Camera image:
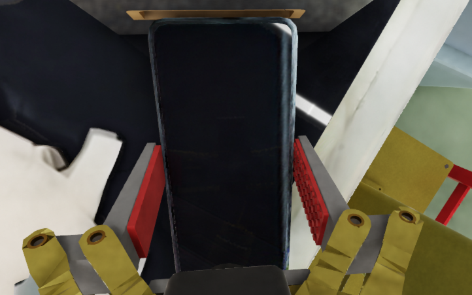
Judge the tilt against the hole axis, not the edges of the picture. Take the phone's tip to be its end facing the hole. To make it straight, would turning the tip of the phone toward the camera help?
No
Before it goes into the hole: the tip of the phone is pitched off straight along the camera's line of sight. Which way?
Toward the lens
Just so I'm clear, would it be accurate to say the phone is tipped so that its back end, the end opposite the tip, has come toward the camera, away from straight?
No
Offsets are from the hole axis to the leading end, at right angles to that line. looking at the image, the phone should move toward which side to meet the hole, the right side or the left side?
the left side
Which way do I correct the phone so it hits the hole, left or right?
left
